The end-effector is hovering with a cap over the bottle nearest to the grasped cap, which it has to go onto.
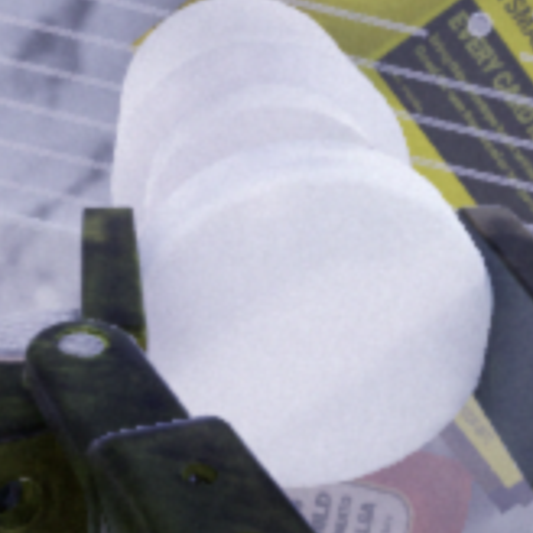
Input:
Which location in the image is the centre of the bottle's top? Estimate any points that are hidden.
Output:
(273, 231)

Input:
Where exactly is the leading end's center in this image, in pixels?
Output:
(296, 297)

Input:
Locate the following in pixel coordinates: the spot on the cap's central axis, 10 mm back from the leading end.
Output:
(309, 337)

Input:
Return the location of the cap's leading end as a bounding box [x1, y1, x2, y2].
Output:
[123, 139, 470, 437]

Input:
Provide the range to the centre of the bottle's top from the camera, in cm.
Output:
19.5 cm

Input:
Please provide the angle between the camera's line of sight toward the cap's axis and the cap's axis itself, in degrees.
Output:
32

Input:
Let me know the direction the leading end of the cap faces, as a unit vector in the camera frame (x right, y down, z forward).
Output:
[-0.02, -0.43, 0.90]

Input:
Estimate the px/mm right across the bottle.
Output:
6.4

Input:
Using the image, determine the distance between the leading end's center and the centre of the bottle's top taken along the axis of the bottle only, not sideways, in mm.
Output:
30

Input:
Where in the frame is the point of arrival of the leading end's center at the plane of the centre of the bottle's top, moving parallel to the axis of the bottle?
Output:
(274, 228)

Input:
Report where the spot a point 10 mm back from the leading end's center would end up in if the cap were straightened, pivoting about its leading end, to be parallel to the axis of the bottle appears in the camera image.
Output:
(305, 326)

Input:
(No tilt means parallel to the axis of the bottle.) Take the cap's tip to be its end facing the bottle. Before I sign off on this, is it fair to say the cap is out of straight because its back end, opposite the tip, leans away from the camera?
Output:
Yes

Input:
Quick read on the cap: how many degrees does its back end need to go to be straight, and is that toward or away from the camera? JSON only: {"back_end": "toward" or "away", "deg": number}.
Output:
{"back_end": "toward", "deg": 10}

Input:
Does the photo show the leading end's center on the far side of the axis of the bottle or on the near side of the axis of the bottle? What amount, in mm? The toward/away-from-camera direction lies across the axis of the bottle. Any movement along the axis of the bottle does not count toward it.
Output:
0 mm
